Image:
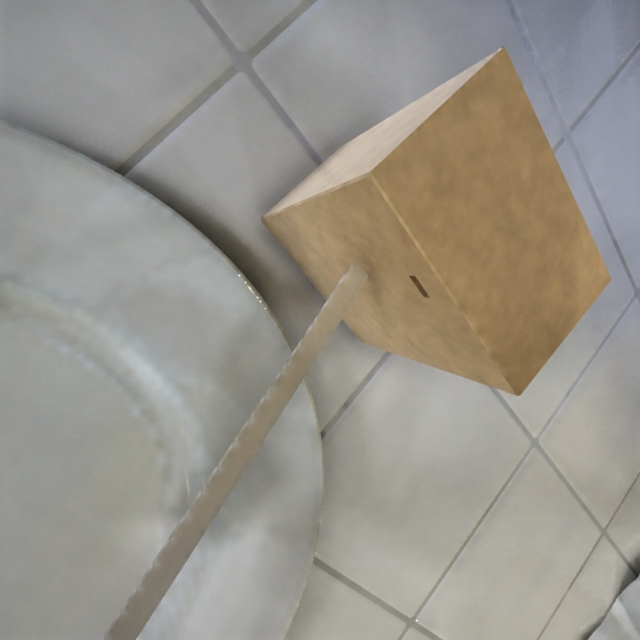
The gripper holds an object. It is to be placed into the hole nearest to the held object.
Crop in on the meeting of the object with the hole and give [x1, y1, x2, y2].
[240, 180, 460, 400]
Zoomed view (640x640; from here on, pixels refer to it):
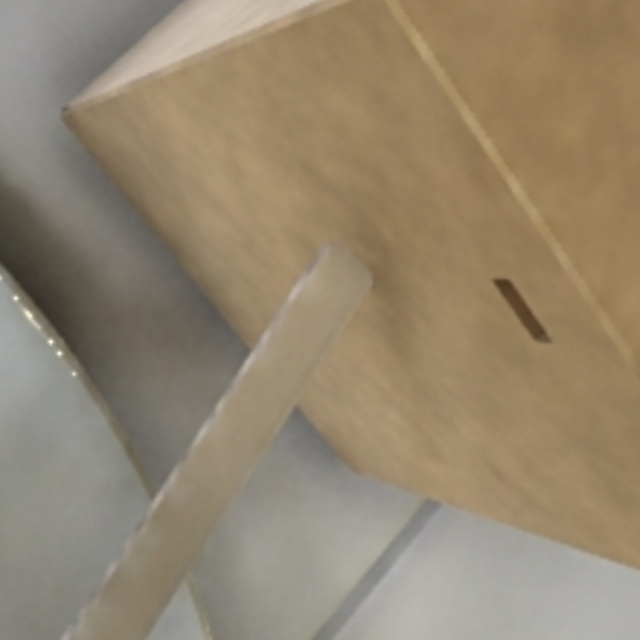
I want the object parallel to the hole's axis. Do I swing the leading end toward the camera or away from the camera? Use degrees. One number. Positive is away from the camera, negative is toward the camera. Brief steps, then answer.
If it were straight, the object would be seen about 69° from end-on
It's seen about 63° from end-on
Its tail end leans 69 - 63 = 6° toward the camera, so its leading end points away from the camera
Answer: -6
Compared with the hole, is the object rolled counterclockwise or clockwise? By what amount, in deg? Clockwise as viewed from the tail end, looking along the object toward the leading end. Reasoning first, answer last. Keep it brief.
Across its leading end, its midline runs from (329, 237) to (372, 280)
Matched to the hole, that would run from (330, 237) to (372, 280)
So it's rolled about 1° counterclockwise
Answer: 1° counterclockwise
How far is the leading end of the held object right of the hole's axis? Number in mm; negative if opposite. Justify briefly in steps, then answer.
Leading end at (351, 259), hole at (522, 311)
Gap along the axis ≈ 3.2 mm
Pushed straight in, it lands at (377, 233)
Its miss has a component of 158.2 px left
Scale that way ≈ 12.87 px/mm
Offset = 158.2 / 12.87 = 12.3 mm
Answer: -12.3
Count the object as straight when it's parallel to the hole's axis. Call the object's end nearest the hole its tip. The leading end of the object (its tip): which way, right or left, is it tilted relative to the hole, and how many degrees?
Left, 11°
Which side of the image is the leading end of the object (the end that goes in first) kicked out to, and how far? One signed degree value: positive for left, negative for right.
11°
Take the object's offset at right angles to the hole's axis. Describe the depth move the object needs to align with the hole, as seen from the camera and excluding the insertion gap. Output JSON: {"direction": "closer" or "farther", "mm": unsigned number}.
{"direction": "closer", "mm": 7.9}
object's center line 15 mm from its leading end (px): (254, 405)
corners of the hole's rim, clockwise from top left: (490, 278), (508, 278), (554, 343), (535, 341)
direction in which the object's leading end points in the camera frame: [0.53, -0.79, 0.31]
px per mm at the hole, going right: 13.5
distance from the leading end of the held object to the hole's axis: 14.6 mm
